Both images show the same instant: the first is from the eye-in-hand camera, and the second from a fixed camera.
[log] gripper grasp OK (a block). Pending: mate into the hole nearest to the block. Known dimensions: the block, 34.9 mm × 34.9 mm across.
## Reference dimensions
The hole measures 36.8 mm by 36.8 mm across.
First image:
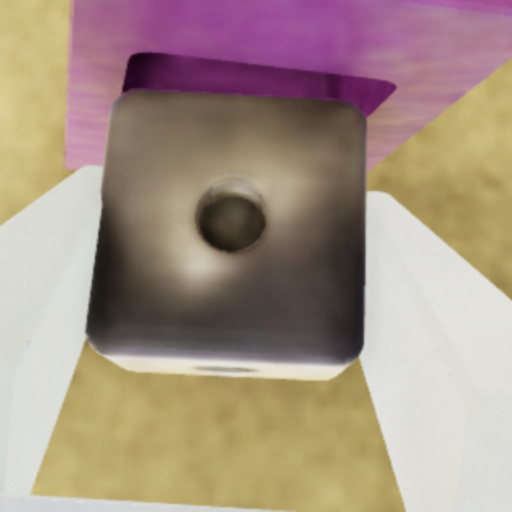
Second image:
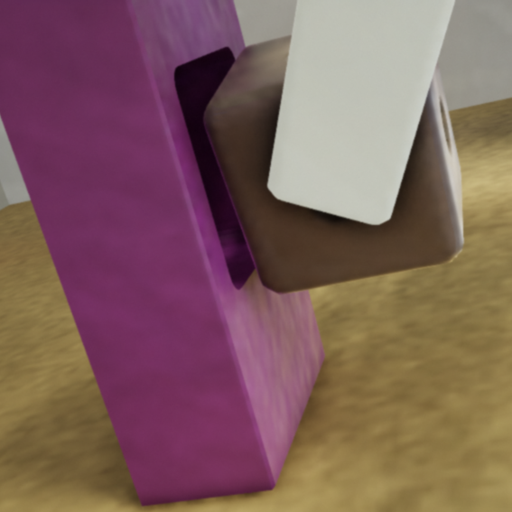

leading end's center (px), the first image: [241, 126]
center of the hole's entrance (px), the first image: [245, 106]
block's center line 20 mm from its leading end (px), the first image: [233, 260]
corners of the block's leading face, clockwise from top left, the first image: [114, 81], [365, 94], [344, 161], [140, 151]
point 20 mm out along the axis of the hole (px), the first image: [237, 240]
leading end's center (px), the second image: [249, 170]
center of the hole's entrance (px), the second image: [233, 162]
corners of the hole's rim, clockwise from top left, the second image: [169, 69], [231, 44], [280, 232], [235, 296]
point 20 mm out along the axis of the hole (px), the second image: [343, 139]
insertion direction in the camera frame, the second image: [-0.96, 0.15, 0.23]
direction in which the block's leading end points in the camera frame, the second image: [-0.96, 0.17, 0.23]
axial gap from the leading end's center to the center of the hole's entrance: 2.5 mm
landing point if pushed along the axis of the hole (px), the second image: [236, 173]
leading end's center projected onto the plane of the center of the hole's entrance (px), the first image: [242, 110]

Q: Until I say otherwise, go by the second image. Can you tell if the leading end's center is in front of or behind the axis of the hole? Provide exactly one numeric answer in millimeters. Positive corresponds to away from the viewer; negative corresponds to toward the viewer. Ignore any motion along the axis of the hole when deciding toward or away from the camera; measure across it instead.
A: 0.2

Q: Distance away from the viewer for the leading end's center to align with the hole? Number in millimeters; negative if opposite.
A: -0.2

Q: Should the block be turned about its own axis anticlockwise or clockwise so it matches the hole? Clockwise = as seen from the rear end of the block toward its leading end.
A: clockwise

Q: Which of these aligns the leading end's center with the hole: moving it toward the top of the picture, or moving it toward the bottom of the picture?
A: up

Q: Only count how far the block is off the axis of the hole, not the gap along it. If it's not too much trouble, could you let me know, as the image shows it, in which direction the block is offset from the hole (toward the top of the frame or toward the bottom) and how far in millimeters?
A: Toward the bottom of the frame, 1.9 mm

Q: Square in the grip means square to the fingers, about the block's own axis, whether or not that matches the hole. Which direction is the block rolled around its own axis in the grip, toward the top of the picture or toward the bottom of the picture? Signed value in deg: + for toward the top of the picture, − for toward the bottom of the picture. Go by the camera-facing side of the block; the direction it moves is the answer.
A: -3.9
